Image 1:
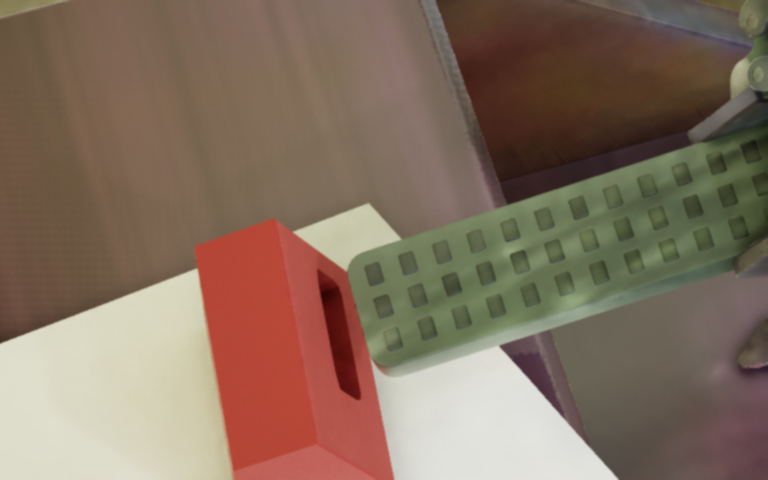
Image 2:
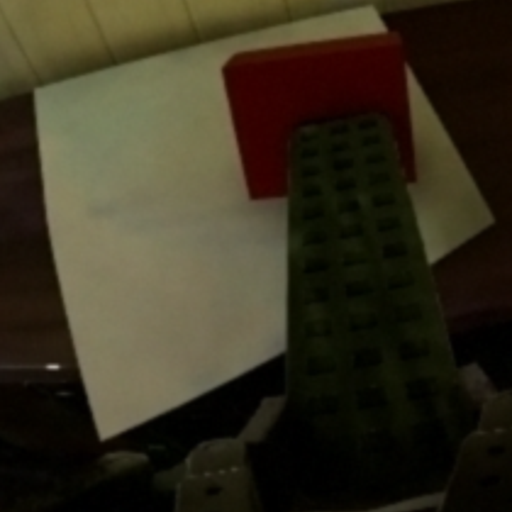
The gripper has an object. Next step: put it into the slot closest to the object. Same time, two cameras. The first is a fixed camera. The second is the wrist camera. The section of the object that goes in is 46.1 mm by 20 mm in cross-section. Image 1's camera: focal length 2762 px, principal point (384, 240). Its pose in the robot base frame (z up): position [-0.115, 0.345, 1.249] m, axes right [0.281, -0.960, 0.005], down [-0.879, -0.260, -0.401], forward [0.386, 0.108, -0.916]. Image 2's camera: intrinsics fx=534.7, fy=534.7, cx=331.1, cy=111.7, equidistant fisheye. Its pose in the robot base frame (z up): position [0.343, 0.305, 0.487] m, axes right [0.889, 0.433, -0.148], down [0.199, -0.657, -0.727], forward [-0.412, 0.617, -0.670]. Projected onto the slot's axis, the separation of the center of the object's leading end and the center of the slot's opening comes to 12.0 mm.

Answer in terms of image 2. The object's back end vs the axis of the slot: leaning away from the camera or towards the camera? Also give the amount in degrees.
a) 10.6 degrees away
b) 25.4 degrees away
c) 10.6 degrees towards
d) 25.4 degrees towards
a

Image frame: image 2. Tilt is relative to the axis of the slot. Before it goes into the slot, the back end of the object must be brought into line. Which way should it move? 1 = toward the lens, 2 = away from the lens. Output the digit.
1

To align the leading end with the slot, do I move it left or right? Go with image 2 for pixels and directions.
Right

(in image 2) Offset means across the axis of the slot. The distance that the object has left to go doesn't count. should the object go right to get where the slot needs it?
yes

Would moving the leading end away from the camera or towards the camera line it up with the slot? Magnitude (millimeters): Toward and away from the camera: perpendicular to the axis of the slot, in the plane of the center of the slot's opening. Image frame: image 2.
Away, 6.2 mm

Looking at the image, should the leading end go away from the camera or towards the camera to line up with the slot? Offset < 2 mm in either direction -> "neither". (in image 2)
Away

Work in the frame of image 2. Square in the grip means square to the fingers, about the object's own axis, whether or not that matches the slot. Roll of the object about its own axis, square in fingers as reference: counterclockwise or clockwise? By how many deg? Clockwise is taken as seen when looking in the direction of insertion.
Clockwise, 0.7 degrees

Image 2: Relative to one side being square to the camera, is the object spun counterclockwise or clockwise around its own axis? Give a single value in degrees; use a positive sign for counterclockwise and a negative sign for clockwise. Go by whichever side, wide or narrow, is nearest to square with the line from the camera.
+4.8

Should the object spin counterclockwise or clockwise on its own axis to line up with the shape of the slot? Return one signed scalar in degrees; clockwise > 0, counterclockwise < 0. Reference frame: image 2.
+3.1

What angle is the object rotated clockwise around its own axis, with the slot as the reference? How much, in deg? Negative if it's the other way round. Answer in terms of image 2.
-3.1

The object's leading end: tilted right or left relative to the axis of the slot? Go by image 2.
Left

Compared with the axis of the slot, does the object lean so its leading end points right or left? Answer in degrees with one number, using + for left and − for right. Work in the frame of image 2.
+6.0
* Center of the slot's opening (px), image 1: (339, 335)
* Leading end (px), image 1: (361, 321)
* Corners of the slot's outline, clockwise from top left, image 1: (315, 266), (339, 284), (363, 403), (338, 388)
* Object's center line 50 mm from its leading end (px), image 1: (492, 279)
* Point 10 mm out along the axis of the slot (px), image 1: (363, 327)
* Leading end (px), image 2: (340, 134)
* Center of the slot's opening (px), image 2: (344, 137)
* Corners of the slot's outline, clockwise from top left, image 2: (291, 121), (390, 109), (395, 152), (299, 163)
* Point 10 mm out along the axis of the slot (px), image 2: (343, 145)
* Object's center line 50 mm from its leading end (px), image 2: (349, 203)
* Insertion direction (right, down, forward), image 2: [0.04, -0.33, 0.94]
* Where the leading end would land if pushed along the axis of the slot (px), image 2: (341, 125)
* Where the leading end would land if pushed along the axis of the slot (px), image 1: (332, 331)

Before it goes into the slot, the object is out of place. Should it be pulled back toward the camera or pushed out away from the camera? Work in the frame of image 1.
Pushed out

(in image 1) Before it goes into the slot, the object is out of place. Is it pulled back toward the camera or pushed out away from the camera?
Pulled back
